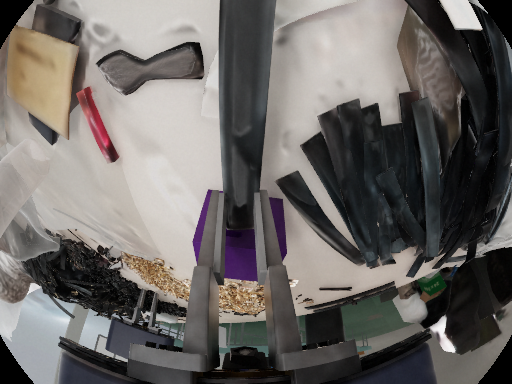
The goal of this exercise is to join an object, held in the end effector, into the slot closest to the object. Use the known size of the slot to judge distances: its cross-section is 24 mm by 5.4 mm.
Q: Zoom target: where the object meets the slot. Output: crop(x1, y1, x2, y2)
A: crop(170, 130, 280, 240)
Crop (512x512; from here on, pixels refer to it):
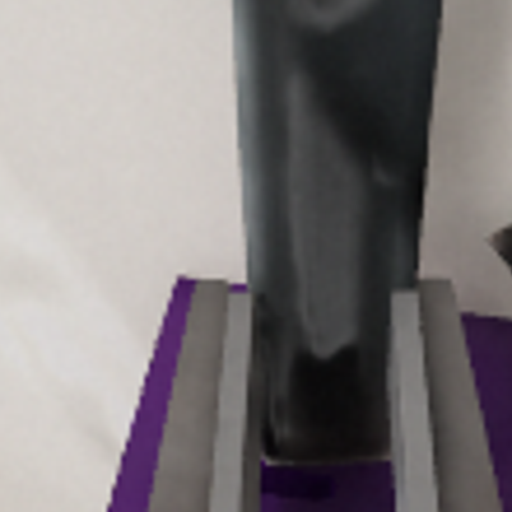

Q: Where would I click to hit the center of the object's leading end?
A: (331, 457)

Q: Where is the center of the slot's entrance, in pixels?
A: (260, 479)

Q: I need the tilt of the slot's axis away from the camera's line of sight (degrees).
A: 36 degrees

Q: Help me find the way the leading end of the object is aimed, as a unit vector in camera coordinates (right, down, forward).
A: [-0.06, 0.73, 0.68]

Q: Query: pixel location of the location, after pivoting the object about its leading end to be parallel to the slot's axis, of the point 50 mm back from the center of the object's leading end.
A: (370, 192)

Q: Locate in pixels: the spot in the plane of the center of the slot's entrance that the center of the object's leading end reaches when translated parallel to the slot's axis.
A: (328, 476)

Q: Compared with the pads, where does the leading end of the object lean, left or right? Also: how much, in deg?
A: left, 1 degree

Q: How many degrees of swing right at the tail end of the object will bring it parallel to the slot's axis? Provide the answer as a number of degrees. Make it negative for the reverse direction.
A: 5

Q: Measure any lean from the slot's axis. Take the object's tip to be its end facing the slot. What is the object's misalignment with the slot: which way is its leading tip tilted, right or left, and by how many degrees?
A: Right, 5 degrees

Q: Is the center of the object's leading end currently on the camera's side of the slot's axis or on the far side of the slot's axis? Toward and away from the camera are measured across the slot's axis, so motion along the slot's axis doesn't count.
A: far side

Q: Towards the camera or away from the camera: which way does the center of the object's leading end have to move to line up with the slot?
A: towards

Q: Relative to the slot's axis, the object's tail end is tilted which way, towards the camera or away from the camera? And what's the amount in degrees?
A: towards, 1 degree

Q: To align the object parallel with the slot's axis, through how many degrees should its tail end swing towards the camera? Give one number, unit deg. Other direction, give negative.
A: -1

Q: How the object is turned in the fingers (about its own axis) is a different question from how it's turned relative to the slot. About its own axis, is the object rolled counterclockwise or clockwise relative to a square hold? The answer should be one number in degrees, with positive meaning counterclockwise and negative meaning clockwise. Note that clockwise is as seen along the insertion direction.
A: 2
